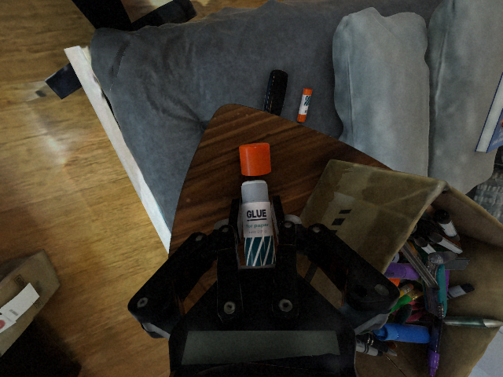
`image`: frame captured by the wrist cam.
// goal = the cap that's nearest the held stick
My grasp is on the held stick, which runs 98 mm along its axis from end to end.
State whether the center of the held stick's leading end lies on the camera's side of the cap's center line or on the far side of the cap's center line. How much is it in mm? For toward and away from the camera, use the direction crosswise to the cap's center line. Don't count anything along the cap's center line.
Unclear from this view: probably between 14 mm to the camera's side and 3 mm to the far side. I'd look again from closer, or from another side.
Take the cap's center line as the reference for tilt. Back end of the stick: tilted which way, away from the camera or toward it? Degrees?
Toward the camera, 26.4°
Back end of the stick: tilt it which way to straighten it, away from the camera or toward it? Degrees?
Away from the camera, 26.4°
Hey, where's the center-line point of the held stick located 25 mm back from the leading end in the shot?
[256, 208]
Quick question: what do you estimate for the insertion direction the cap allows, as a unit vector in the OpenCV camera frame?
[-0.09, -0.95, -0.31]
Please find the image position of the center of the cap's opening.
[256, 172]
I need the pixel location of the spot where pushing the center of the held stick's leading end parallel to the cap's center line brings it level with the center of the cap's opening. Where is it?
[253, 172]
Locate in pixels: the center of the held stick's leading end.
[253, 182]
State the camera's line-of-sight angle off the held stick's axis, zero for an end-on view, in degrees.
79.6
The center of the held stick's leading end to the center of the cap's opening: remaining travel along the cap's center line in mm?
9 mm
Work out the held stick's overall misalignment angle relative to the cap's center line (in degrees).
26.4
